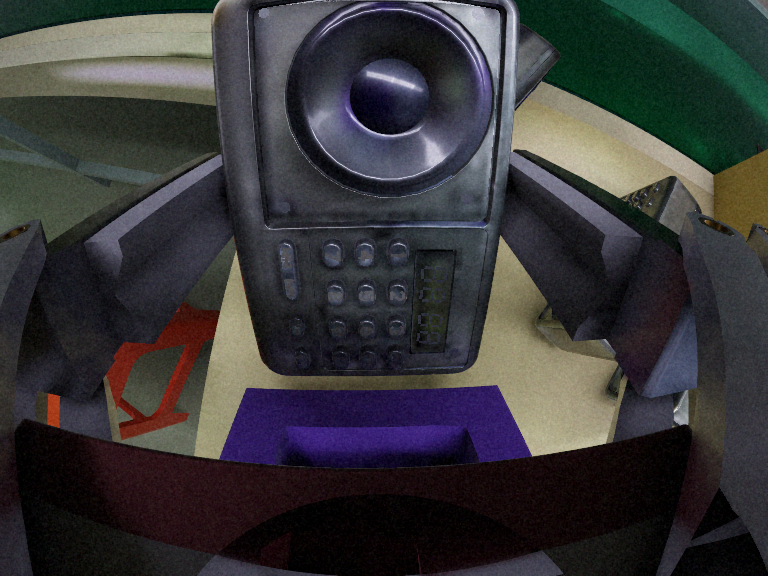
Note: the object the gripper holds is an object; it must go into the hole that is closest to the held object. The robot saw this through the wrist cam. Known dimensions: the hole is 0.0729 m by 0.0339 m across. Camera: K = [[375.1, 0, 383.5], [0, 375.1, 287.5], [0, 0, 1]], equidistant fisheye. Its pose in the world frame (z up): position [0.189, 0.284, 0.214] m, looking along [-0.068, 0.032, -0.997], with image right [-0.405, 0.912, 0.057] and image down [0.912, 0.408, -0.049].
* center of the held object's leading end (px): (369, 351)
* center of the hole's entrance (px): (377, 459)
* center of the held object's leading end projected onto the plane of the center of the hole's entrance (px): (368, 423)
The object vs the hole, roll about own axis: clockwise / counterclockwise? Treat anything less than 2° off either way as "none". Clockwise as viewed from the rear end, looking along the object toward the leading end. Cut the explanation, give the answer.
none
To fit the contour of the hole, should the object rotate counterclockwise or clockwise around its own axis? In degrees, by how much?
counterclockwise, 1°
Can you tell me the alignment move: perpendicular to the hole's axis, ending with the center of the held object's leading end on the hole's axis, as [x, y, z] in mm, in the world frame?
[6.5, 5.7, 17.5]
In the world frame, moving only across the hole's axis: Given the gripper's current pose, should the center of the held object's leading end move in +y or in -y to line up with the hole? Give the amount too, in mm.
+y, 5.7 mm
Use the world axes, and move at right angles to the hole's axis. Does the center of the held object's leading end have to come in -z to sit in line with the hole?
no
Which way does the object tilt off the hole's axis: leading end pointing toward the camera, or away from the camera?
away
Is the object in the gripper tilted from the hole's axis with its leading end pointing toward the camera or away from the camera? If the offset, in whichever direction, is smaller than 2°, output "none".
away
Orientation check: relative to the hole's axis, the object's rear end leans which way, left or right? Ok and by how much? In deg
left, 1°
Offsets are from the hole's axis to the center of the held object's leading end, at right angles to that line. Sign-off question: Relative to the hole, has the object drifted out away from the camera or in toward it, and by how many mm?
Out away from the camera, 19.3 mm
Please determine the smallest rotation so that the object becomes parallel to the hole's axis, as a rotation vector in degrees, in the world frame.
[3, -9, -1]
